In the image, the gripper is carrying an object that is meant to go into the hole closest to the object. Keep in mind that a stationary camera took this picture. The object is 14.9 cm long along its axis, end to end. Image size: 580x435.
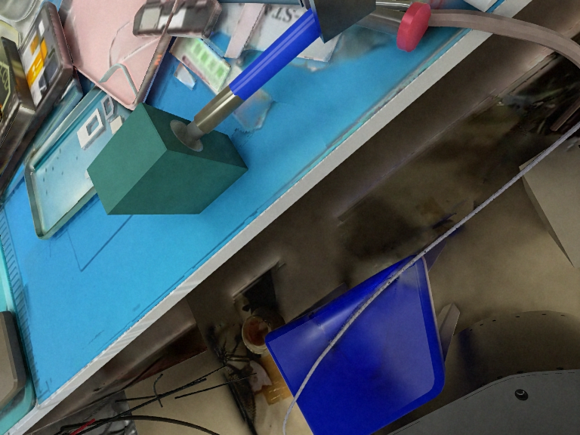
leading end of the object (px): [192, 132]
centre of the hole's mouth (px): [187, 135]
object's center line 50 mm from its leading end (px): [281, 52]
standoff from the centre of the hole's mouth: 1.8 mm
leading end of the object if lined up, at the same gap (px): [189, 132]
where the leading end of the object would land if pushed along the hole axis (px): [190, 135]

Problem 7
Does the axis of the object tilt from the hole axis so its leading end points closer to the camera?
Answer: no

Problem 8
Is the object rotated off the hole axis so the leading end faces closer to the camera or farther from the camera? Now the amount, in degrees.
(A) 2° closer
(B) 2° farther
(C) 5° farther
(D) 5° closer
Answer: C

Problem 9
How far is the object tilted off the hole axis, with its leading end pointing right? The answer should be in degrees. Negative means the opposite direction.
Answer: -4

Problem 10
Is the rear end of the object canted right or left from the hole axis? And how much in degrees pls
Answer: right, 4°
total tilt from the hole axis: 6°
